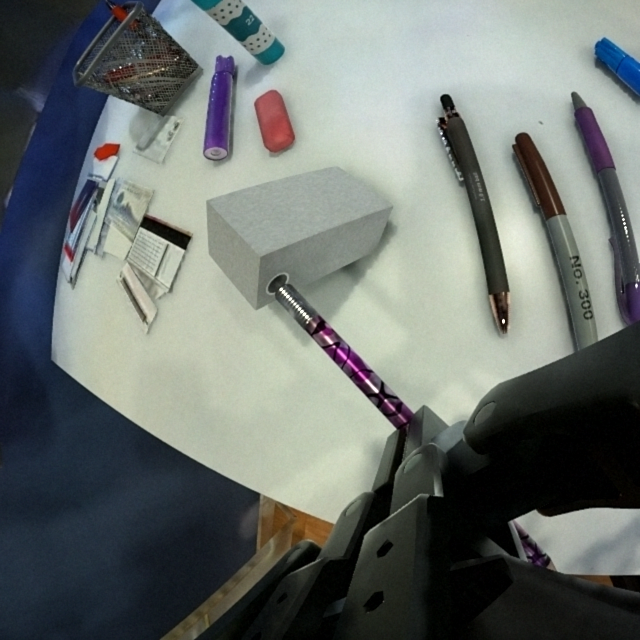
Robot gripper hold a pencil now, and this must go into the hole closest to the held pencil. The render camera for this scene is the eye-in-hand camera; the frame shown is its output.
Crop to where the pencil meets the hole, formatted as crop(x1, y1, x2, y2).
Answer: crop(240, 250, 340, 350)
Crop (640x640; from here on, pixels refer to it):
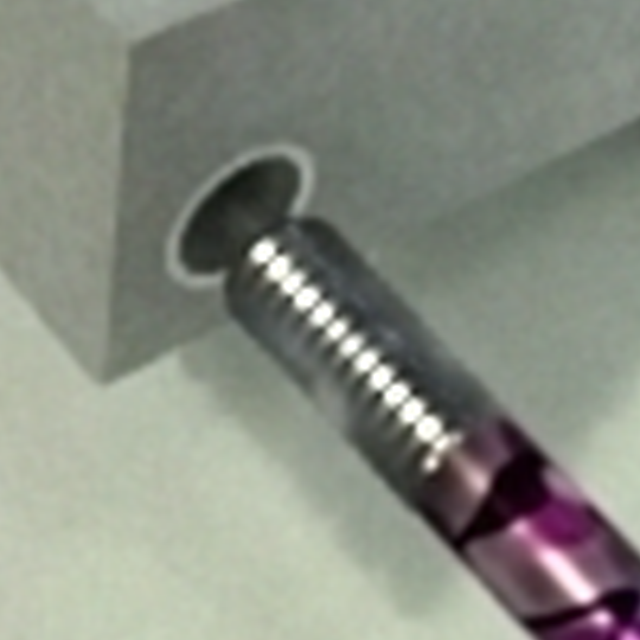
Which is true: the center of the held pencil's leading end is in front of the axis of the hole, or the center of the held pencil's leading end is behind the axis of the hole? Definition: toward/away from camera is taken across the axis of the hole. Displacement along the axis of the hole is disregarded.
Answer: In front
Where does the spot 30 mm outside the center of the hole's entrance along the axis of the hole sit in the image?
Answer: [548, 543]
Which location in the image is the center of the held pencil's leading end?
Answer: [271, 259]
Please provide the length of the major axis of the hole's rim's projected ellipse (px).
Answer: 154 px
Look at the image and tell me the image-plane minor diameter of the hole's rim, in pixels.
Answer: 78 px
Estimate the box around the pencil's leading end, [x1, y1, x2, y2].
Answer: [215, 206, 325, 310]
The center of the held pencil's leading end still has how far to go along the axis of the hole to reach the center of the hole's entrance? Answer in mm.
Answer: 5.9 mm
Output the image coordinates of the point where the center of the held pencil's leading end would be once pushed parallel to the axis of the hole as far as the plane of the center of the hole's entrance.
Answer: [214, 199]
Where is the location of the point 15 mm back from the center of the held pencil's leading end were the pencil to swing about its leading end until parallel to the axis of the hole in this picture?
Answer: [426, 424]
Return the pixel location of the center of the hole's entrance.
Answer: [240, 216]
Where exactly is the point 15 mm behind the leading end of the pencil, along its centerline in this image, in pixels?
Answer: [425, 425]
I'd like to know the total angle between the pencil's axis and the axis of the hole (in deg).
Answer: 0 deg
